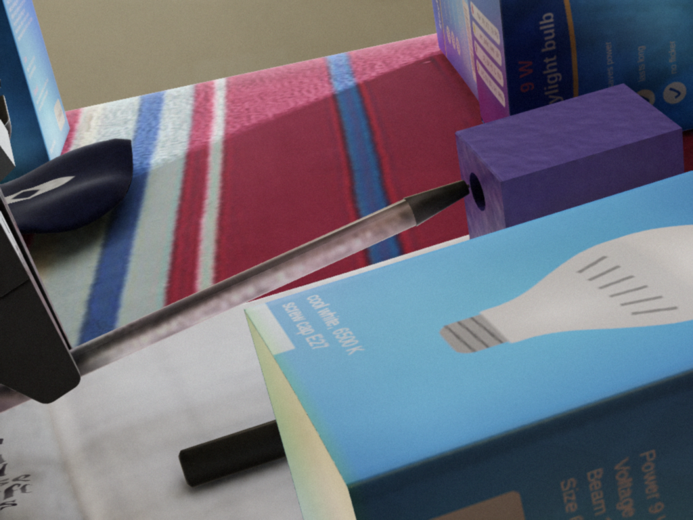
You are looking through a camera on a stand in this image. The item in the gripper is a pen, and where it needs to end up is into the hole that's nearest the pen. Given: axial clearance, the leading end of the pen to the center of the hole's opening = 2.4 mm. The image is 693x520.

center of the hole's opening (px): [477, 191]
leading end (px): [469, 185]
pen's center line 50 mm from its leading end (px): [292, 265]
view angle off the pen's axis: 77°
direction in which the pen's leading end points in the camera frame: [0.90, -0.41, 0.12]
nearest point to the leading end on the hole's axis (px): [468, 194]
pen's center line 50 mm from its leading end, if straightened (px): [284, 240]
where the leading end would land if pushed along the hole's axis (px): [478, 182]

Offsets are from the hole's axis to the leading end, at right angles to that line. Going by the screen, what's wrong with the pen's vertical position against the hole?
It's high

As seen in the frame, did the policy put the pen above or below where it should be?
Above

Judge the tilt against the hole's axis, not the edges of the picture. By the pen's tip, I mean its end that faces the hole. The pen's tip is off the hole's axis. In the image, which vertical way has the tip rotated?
Up

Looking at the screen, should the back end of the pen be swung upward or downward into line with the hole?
upward

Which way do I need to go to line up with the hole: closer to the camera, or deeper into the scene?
Deeper into the scene.

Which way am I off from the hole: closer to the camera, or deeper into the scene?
Closer to the camera.

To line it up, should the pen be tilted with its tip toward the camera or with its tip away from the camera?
Tilt it 3° with its tip away from the camera.

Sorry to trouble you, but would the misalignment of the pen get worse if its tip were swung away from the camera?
No
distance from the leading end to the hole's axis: 3.8 mm
